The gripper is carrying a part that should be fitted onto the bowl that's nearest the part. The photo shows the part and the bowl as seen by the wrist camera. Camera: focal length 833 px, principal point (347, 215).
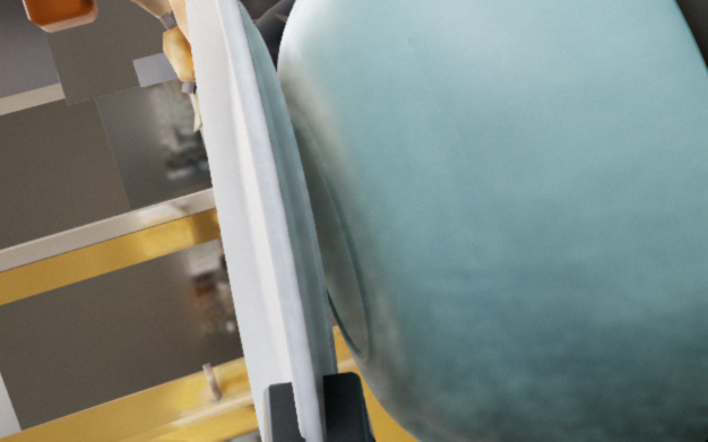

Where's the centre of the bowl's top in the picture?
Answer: (323, 240)
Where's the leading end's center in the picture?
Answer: (285, 252)
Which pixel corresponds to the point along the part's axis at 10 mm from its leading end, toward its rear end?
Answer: (250, 259)
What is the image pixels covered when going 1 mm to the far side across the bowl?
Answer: 0.5
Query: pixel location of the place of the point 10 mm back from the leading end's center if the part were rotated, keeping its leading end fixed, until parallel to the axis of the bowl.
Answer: (251, 263)
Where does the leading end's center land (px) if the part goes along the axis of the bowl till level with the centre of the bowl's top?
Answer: (321, 241)
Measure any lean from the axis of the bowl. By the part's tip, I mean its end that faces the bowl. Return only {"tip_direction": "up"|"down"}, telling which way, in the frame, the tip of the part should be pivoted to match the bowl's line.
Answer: {"tip_direction": "up"}
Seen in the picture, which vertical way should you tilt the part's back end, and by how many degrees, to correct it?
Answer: Down, 7°
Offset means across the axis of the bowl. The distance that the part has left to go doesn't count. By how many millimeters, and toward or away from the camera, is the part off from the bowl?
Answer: 4 mm away from the camera.
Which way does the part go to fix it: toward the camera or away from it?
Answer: Toward the camera, 4 mm.
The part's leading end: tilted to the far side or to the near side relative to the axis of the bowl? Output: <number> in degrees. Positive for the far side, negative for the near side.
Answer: 1
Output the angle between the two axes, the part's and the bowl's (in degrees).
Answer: 7
